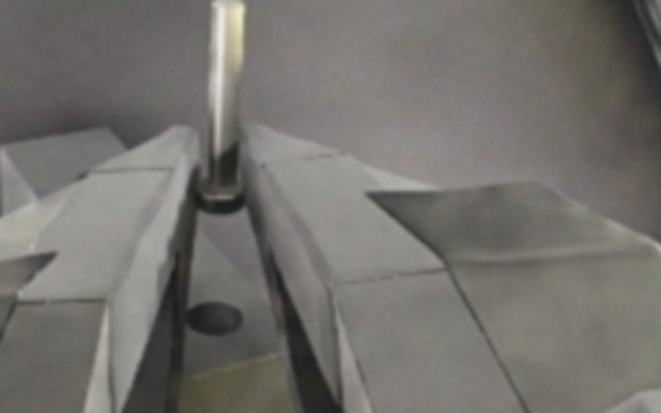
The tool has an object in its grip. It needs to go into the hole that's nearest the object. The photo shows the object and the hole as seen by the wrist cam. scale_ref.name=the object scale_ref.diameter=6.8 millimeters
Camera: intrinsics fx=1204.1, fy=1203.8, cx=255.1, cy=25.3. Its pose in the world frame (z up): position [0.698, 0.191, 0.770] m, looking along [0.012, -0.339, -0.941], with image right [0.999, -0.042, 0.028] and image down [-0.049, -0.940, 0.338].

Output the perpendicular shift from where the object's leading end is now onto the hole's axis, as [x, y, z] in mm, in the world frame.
[-0.2, 0.0, -5.0]
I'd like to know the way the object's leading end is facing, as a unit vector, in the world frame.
[-0.08, -1.00, 0.02]
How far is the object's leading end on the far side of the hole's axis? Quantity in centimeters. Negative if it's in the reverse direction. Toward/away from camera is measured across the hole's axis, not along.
-0.5
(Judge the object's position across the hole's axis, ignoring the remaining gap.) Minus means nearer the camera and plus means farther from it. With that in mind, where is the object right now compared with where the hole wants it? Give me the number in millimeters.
-5 mm
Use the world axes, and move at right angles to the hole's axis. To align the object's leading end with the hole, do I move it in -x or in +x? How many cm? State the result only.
0.0 cm
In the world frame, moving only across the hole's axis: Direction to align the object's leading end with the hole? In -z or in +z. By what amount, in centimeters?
-z, 0.5 cm
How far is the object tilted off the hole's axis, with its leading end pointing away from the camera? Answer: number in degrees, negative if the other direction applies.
-1
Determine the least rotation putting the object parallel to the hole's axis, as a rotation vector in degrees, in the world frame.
[1, 0, 0]
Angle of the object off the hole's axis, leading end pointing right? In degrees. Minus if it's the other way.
0
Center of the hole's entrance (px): (214, 318)
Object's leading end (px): (219, 205)
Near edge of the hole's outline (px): (214, 335)
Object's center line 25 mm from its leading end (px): (224, 31)
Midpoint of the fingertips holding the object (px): (218, 145)
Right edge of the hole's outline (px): (244, 319)
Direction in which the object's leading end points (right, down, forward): [-0.03, 0.95, 0.32]
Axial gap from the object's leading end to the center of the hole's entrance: 2.1 cm
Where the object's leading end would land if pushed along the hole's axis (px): (215, 338)
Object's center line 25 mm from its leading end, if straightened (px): (225, 32)
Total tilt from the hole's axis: 1°
